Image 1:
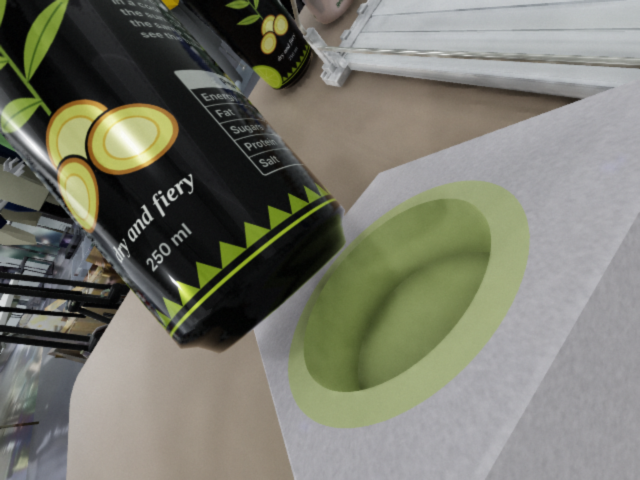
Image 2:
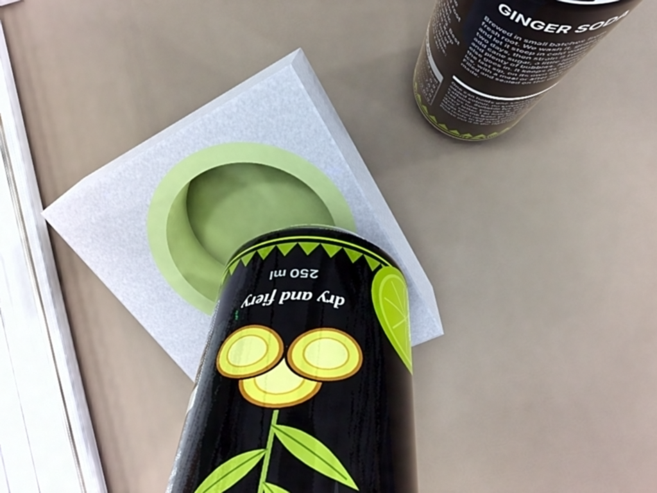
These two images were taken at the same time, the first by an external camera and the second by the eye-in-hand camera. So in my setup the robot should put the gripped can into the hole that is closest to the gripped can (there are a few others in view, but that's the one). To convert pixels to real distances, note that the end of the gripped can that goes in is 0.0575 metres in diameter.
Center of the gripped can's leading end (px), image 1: (287, 295)
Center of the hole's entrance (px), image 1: (378, 280)
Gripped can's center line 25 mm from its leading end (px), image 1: (231, 230)
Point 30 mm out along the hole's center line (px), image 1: (296, 204)
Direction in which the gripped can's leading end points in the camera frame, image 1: [0.66, 0.75, -0.03]
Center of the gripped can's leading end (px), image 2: (316, 273)
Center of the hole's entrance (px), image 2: (252, 244)
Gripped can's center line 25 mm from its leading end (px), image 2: (309, 340)
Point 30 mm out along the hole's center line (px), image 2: (234, 294)
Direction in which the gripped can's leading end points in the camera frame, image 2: [0.06, -0.74, 0.67]
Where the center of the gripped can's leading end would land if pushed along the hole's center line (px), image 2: (318, 252)
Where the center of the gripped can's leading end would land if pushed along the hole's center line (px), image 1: (319, 321)
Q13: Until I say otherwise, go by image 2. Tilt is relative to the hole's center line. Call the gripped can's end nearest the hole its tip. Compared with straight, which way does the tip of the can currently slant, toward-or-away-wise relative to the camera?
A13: Toward the camera
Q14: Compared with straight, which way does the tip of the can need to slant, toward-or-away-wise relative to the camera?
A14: Away from the camera
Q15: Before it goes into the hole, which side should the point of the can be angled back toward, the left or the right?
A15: It should be angled back toward the right.
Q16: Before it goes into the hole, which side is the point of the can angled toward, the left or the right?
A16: It's angled toward the left.
